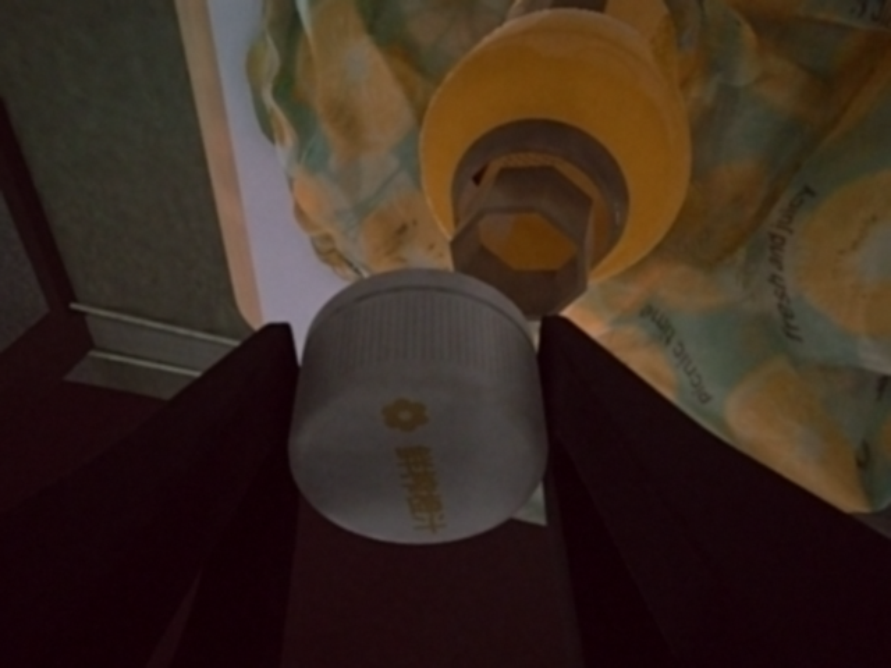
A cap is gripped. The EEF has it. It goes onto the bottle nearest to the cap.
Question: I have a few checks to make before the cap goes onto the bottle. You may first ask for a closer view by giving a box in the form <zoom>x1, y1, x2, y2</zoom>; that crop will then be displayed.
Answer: <zoom>230, 20, 780, 570</zoom>
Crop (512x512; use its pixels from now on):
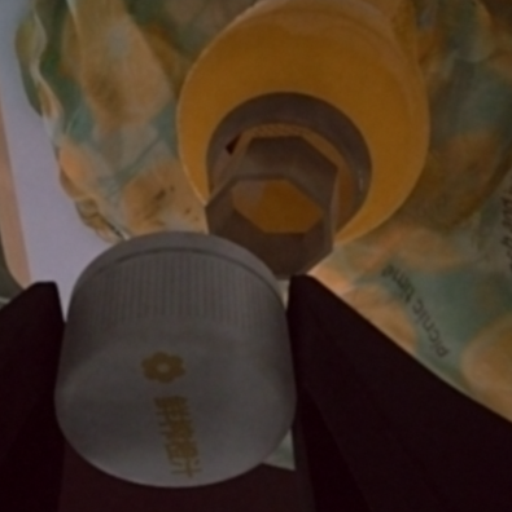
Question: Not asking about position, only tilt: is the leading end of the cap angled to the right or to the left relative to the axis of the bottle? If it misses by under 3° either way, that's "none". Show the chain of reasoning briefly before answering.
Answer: Leading end at [177, 317]
10 mm back along its center line: [176, 367]
If it were straight, that would be at [156, 364]
The difference has a component of 19.6 px to the right
At about 7.47 px/mm, that's 19.6 / 7.47 = 2.6 mm
Its back end leans asin(2.6 / 10) = 15° that way, so its leading end points to the left
Answer: Left
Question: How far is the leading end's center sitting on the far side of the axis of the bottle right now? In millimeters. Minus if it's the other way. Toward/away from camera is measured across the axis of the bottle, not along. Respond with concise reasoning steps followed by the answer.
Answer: Leading end at [177, 317], bottle at [267, 229]
Gap along the axis ≈ 36.6 mm
Pushed straight on, it lands at [231, 194]
Its miss has a component of 20.6 px nearer to the camera
Scale that way ≈ 4.47 px/mm
Offset = 20.6 / 4.47 = 4.6 mm
Answer: -4.6
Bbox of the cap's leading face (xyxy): [69, 229, 284, 388]
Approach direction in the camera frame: [0.25, -0.60, 0.76]
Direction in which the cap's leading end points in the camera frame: [-0.02, -0.64, 0.77]
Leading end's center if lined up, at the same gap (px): [225, 359]
